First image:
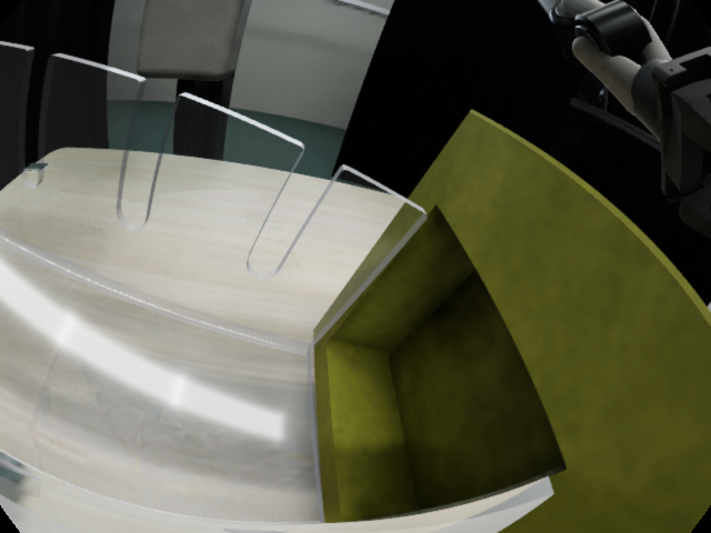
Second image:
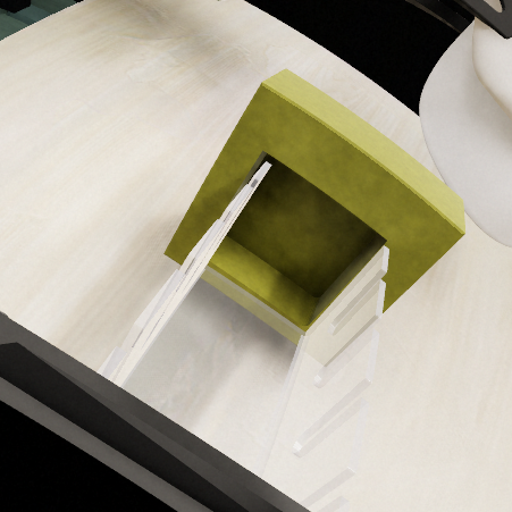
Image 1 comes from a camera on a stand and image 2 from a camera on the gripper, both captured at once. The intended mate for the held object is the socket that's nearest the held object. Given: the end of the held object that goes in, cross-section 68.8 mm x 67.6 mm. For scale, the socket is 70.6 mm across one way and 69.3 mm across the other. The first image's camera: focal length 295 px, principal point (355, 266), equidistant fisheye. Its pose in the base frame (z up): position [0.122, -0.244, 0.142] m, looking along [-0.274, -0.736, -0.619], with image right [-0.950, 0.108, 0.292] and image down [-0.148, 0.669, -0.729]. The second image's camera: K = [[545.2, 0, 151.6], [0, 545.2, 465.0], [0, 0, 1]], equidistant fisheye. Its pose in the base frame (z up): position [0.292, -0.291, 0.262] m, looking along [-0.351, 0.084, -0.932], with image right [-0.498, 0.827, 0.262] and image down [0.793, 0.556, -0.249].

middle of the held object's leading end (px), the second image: (289, 255)
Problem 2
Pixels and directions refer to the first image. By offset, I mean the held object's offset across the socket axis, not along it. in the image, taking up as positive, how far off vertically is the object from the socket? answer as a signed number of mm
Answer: -3.3 mm
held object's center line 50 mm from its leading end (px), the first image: (155, 345)
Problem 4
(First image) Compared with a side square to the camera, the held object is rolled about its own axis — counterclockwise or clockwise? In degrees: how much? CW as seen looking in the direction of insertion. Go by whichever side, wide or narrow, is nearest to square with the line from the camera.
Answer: counterclockwise, 28°
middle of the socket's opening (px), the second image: (287, 245)
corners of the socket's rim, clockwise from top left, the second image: (262, 150), (387, 240), (305, 328), (198, 253)
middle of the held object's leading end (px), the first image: (373, 393)
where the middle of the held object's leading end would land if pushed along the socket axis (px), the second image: (292, 250)
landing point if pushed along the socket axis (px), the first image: (391, 395)
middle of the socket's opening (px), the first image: (390, 382)
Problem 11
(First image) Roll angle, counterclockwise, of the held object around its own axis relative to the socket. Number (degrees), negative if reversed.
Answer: 0
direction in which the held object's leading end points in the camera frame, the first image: [0.83, 0.33, 0.45]
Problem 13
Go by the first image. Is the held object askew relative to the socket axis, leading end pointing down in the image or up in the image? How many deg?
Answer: down, 1°
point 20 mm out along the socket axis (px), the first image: (319, 371)
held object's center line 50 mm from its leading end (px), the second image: (266, 305)
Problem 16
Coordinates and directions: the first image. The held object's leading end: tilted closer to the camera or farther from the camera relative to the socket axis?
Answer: farther
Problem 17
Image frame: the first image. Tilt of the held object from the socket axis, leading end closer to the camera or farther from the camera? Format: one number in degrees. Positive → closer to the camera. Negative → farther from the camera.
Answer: -4
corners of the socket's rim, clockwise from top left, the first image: (436, 204), (566, 469), (341, 522), (326, 343)
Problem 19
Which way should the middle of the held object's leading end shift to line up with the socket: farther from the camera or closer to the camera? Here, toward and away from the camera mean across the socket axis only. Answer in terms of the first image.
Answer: farther
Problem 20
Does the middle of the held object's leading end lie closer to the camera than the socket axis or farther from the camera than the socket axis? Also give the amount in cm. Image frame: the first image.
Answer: closer, 0.12 cm
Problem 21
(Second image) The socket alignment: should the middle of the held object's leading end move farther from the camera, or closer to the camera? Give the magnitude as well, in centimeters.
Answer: closer, 0.10 cm
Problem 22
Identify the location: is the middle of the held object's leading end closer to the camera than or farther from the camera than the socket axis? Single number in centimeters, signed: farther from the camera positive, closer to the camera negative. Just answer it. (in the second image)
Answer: 0.10
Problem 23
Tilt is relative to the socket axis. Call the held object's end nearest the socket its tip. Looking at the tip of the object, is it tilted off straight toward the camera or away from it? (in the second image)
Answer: Away
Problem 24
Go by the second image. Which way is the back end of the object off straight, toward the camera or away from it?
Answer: Toward the camera, by 4°.
